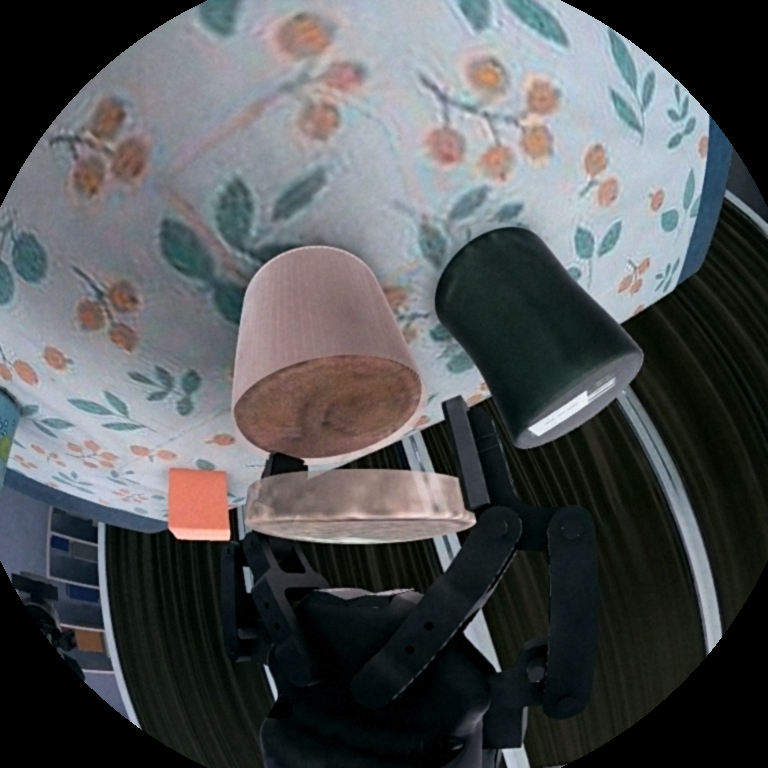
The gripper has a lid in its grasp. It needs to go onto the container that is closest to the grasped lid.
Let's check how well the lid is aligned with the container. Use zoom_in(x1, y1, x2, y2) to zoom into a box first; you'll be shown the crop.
zoom_in(100, 240, 550, 690)
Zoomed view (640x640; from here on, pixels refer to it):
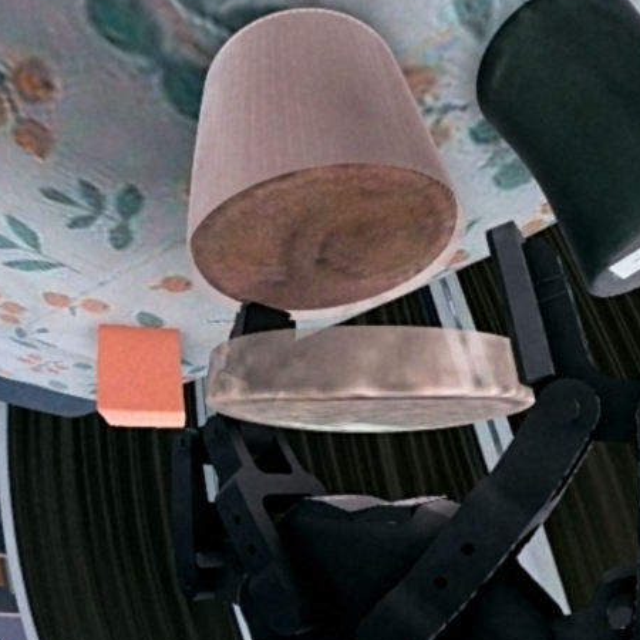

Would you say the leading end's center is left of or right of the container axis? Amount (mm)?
3.7 mm right

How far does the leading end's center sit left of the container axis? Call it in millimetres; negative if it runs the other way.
-3.7

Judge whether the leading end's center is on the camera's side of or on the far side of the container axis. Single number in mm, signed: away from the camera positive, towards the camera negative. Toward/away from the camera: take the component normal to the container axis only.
7.8

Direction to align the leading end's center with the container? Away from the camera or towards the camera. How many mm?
7.8 mm towards

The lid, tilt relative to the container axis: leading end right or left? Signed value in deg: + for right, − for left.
12

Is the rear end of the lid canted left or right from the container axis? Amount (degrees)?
12 degrees left
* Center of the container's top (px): (329, 255)
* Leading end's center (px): (370, 375)
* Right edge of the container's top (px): (457, 228)
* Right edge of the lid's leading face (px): (522, 366)
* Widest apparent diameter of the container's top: 267 px
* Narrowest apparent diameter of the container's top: 144 px
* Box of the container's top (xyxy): [193, 160, 457, 311]
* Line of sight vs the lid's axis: 78 degrees
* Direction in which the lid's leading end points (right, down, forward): [-0.04, -0.81, 0.58]
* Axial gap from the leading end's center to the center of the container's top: 33.4 mm
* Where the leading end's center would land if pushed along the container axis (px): (344, 265)
